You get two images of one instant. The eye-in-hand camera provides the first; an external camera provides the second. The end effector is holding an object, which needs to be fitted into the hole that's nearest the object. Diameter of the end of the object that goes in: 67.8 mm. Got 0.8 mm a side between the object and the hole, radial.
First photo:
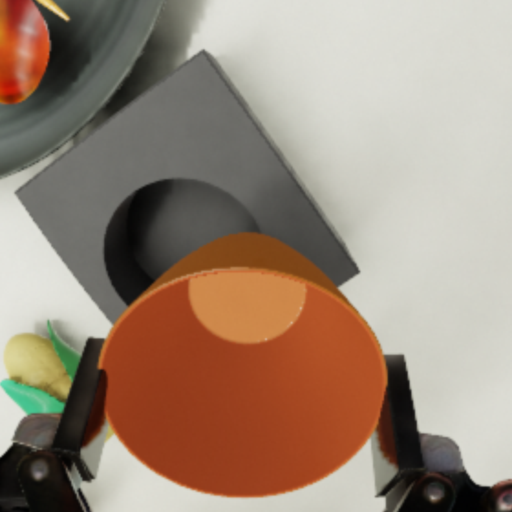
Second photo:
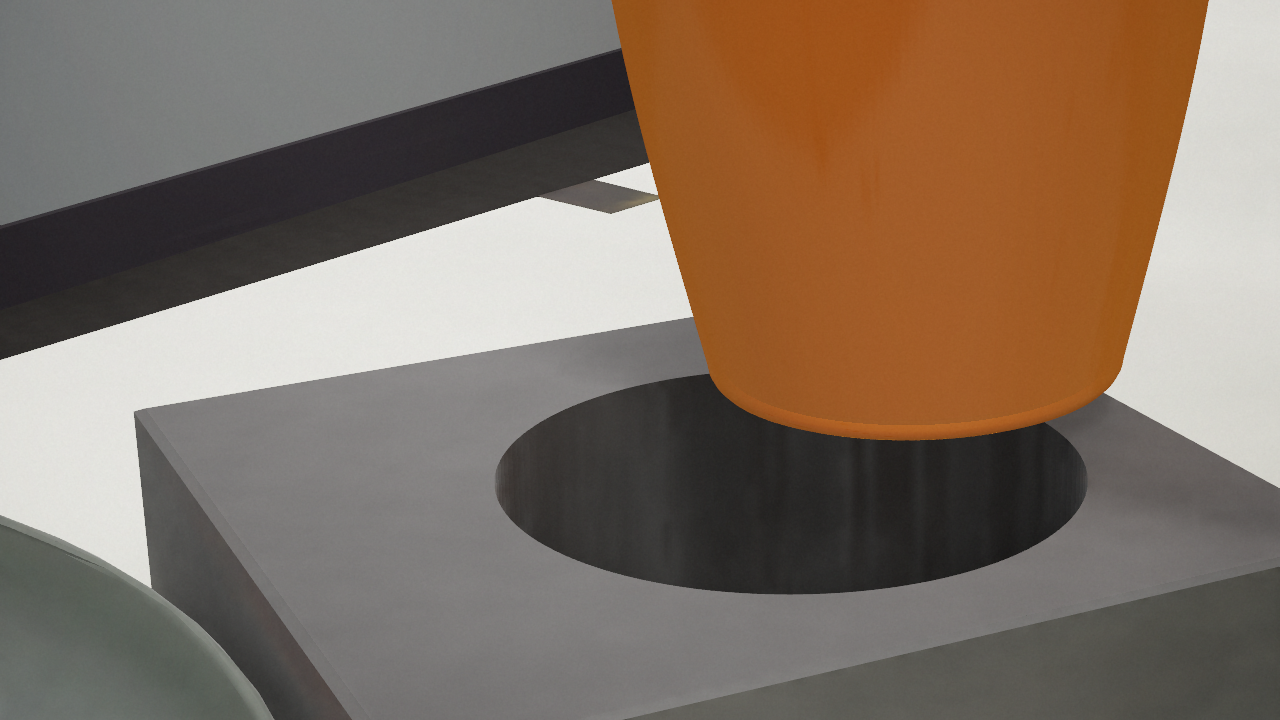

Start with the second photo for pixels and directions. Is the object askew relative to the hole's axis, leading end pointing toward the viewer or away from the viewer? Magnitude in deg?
Toward, 0.3°
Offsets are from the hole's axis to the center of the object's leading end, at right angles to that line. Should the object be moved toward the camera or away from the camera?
toward the camera
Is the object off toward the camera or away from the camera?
away from the camera
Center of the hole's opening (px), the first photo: (183, 259)
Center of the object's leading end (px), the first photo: (247, 290)
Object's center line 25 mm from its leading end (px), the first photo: (246, 316)
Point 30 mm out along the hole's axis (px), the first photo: (170, 288)
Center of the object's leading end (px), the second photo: (914, 371)
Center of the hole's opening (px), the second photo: (789, 469)
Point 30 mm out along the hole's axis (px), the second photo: (788, 224)
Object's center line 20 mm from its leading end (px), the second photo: (911, 219)
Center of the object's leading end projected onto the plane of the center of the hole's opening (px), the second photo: (913, 394)
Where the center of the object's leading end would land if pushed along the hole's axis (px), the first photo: (247, 287)
